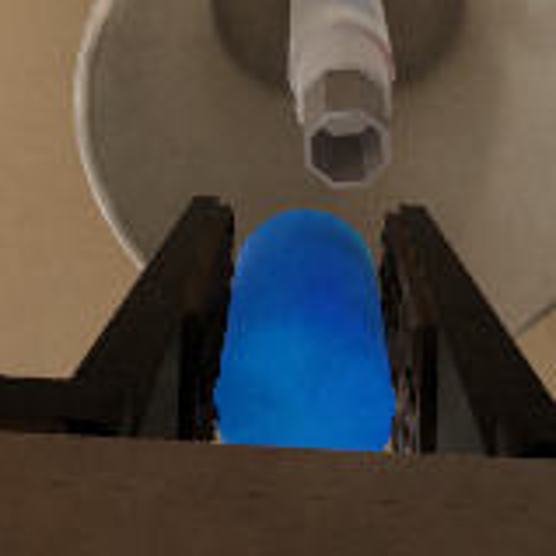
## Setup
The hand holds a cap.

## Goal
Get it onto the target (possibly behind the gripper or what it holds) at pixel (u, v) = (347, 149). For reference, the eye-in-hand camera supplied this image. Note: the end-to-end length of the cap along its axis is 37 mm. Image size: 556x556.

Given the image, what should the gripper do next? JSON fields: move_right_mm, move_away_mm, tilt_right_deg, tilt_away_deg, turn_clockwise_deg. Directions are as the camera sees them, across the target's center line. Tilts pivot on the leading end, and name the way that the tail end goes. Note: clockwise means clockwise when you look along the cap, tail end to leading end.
{"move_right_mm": 8.8, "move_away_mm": -2.8, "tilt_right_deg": 0, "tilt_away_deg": 11, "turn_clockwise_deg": 0}

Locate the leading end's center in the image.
[305, 277]

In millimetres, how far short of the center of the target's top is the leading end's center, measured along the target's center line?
36.2 mm

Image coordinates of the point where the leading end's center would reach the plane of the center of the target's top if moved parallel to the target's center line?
[305, 163]
